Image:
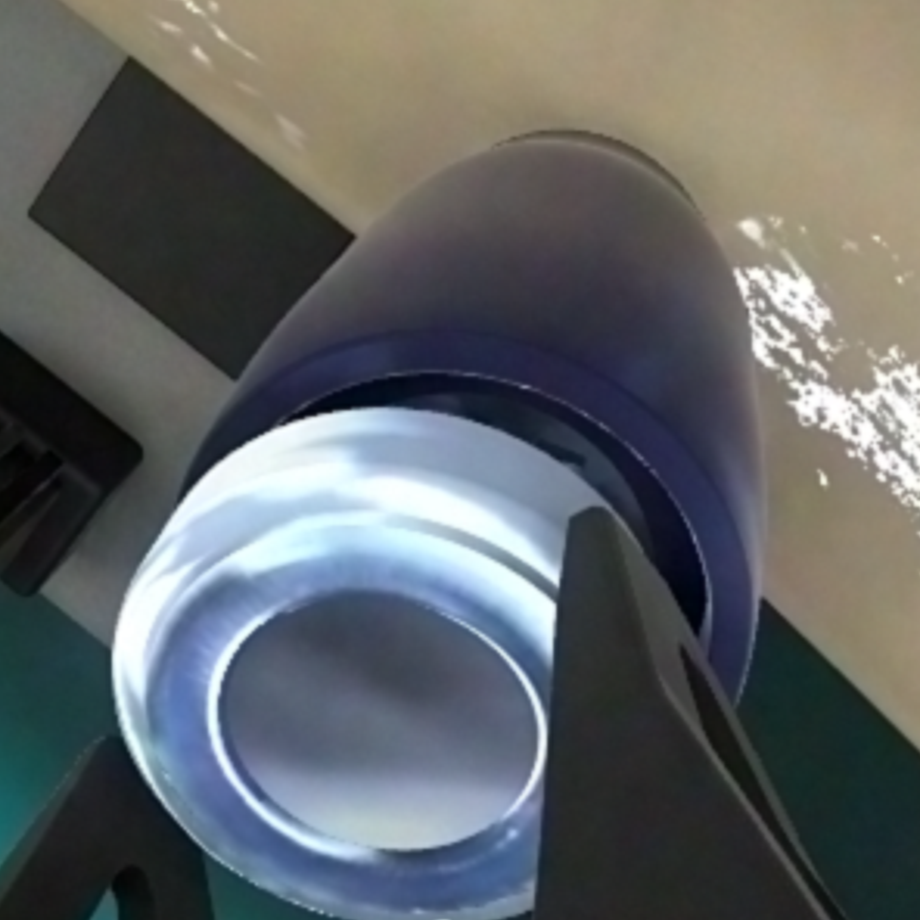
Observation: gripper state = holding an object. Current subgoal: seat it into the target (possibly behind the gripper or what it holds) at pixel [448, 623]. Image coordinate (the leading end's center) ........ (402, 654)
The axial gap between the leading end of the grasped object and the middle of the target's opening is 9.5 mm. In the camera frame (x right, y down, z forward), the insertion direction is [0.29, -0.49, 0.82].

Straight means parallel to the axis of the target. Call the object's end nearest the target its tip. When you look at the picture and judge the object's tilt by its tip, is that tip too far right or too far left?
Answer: The tip is too far left.
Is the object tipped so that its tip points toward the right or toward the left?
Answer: Its tip points toward the left.
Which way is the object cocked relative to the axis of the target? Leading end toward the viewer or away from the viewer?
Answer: Toward
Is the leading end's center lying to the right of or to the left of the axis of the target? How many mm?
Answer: 3.7 mm left
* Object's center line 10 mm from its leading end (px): (387, 707)
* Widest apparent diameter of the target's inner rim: 518 px
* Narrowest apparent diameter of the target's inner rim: 446 px
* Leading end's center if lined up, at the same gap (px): (433, 664)
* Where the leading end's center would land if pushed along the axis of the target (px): (419, 614)
